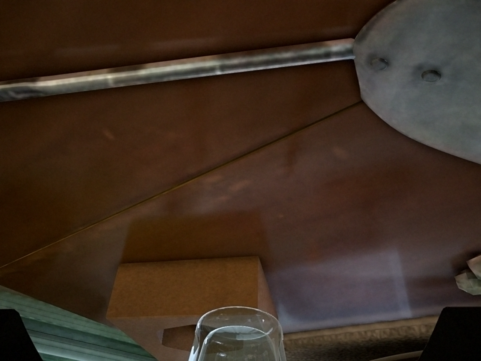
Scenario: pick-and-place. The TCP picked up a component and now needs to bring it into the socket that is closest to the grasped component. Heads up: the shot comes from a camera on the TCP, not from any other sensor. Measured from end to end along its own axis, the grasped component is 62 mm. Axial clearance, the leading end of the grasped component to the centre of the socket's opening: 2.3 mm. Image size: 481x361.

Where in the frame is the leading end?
[239, 324]
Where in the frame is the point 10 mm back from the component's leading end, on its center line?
[238, 348]
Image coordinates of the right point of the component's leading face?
[280, 327]
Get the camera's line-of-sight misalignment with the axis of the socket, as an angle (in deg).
73°
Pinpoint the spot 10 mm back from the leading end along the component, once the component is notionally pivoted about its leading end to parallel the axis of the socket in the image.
[238, 349]
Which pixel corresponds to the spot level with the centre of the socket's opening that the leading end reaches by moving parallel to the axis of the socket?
[239, 319]
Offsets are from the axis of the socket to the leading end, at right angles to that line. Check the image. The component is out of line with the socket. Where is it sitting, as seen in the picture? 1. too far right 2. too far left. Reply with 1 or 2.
1
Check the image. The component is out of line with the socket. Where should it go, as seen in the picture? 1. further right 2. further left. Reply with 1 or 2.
2
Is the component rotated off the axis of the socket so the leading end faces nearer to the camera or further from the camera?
further
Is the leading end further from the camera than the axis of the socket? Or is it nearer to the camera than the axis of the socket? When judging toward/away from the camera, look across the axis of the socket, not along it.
nearer
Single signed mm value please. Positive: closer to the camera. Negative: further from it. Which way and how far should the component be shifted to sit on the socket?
-32.7
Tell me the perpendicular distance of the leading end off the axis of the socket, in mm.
36.9 mm
